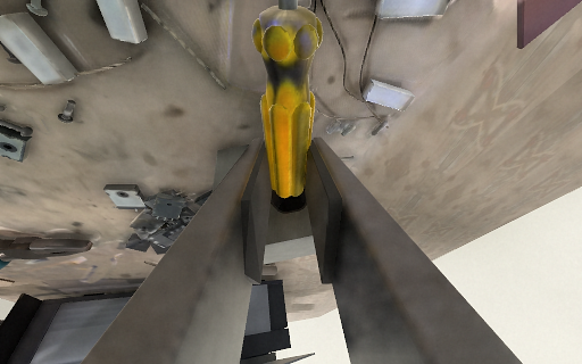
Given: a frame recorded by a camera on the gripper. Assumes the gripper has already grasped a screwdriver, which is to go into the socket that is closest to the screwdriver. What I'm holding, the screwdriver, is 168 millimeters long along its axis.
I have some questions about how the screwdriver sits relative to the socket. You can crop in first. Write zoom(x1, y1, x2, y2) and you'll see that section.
zoom(170, 0, 410, 240)
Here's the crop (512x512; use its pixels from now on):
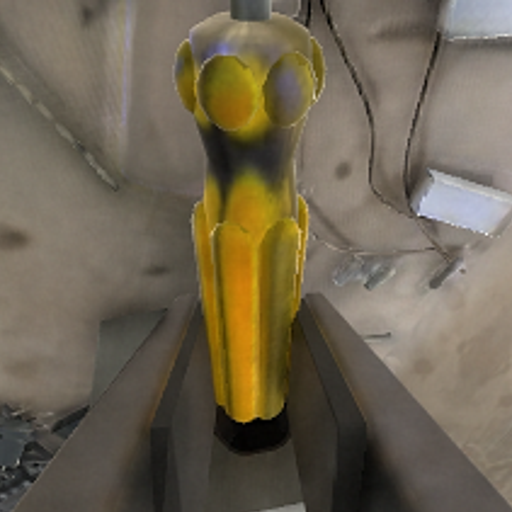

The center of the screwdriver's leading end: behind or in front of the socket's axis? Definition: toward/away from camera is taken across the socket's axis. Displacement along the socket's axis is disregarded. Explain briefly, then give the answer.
Leading end at (251, 398), socket at (254, 417)
Gap along the axis ≈ 5.8 mm
Pushed straight in, it lands at (253, 412)
Its miss has a component of 5.1 px away from the viewer
Scale that way ≈ 3.15 px/mm
Offset = 5.1 / 3.15 = 1.6 mm
So: Behind

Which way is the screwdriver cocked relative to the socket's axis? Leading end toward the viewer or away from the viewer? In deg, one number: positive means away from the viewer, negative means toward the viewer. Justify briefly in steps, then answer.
If it were straight, the screwdriver would be seen about 39° from end-on
It's seen about 38° from end-on
Its back end leans 39 - 38 = 1° toward the viewer, so its leading end points away from the viewer
So: 1

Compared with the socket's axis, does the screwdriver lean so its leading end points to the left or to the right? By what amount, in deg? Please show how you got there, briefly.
Leading end at (251, 398)
50 mm back along its center line: (250, 196)
If it were straight, that would be at (213, 196)
The difference has a component of 36.1 px to the right
At about 6.53 px/mm, that's 36.1 / 6.53 = 5.5 mm
Its back end leans asin(5.5 / 50) = 6° that way, so its leading end points to the left
So: Left, 6°

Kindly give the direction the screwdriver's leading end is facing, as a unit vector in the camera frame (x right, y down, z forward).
[-0.01, 0.63, 0.77]
